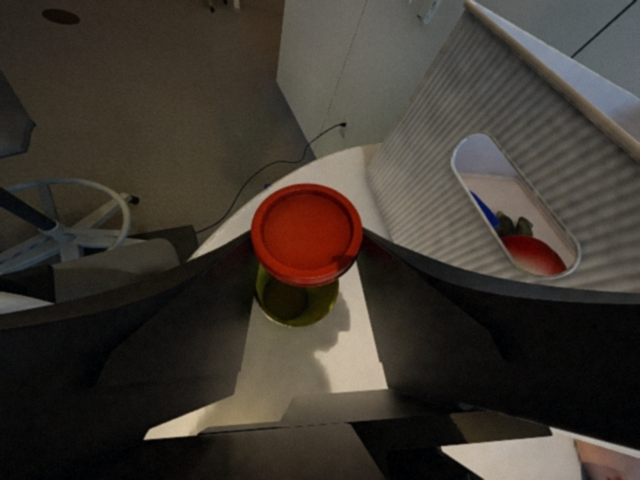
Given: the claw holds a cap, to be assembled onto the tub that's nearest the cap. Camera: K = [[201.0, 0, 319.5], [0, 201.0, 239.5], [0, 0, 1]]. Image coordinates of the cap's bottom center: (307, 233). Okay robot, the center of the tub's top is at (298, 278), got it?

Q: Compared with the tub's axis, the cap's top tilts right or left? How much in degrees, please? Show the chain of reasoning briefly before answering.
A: Bottom at (307, 233)
10 mm back along its center line: (307, 223)
If it were straight, that would be at (312, 224)
The difference has a component of 5.0 px left
At about 1.95 px/mm, that's 5.0 / 1.95 = 2.6 mm
Its top leans asin(2.6 / 10) = 15° that way, so its bottom points right
=> 15° left
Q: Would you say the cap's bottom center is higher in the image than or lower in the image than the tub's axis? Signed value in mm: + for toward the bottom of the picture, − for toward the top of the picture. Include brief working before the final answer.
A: Bottom at (307, 233), tub at (298, 278)
Gap along the axis ≈ 23.9 mm
Pushed straight on, it lands at (298, 251)
Its miss has a component of 27.4 px toward the top of the picture
Scale that way ≈ 1.51 px/mm
Offset = 27.4 / 1.51 = 18.1 mm
=> -18.1
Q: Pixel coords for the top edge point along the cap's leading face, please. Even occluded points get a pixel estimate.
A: (309, 192)
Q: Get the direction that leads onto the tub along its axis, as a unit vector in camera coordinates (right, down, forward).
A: [-0.30, 0.45, 0.84]
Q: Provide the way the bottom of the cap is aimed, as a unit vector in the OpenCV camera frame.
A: [-0.05, 0.47, 0.88]
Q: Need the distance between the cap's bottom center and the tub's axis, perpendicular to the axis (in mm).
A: 18.2
